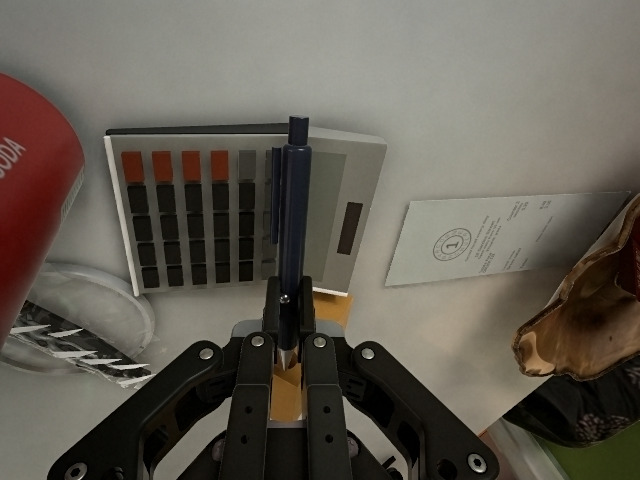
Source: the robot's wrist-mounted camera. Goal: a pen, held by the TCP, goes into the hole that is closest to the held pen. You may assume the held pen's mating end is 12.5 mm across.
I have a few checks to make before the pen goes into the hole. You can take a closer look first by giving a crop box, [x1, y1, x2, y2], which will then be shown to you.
[230, 300, 350, 420]
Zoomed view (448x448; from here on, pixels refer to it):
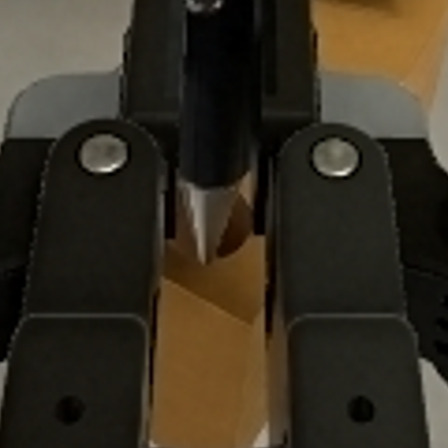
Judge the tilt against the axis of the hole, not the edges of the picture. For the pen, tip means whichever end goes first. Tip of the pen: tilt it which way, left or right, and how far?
2° to the left
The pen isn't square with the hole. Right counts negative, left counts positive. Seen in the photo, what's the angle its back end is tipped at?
2°
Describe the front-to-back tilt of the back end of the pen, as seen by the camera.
Leaning away from the camera
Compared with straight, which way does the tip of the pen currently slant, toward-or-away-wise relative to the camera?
Toward the camera
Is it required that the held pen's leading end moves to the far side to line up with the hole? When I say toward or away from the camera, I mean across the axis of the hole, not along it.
Yes
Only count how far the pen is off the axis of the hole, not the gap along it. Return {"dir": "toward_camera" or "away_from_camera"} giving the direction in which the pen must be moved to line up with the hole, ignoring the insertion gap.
{"dir": "away_from_camera"}
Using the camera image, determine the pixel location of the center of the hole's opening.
(206, 219)
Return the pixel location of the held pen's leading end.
(206, 261)
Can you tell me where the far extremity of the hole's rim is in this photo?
(210, 180)
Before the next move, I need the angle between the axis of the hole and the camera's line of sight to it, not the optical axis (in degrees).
34
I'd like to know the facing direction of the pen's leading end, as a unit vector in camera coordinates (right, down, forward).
[-0.08, 0.89, 0.44]
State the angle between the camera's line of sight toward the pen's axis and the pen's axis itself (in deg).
44
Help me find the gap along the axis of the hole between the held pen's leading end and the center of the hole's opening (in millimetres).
1
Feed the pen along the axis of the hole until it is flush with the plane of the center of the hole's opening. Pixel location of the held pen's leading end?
(205, 265)
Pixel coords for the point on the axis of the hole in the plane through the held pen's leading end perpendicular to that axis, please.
(206, 215)
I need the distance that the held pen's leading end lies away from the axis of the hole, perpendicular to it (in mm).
8
